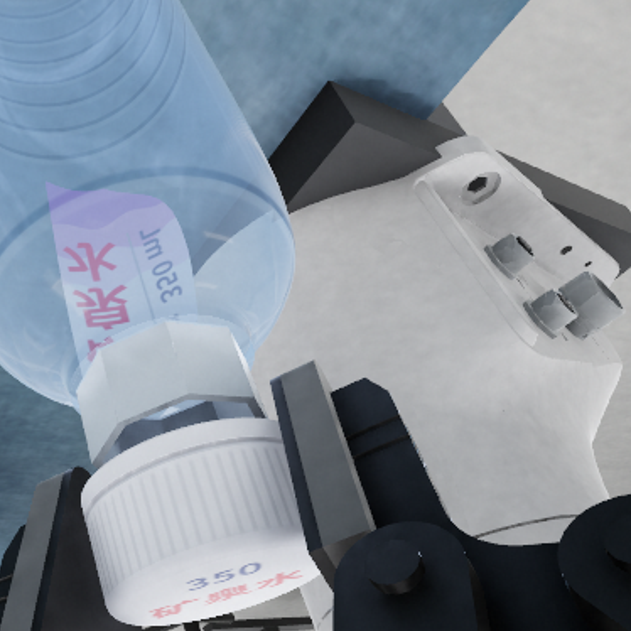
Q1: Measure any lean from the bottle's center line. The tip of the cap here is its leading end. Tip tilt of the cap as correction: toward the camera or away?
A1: As correction, the tip should be tilted 5° away from the camera.

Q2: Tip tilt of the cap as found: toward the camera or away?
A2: As found, the tip is tilted 5° toward the camera.
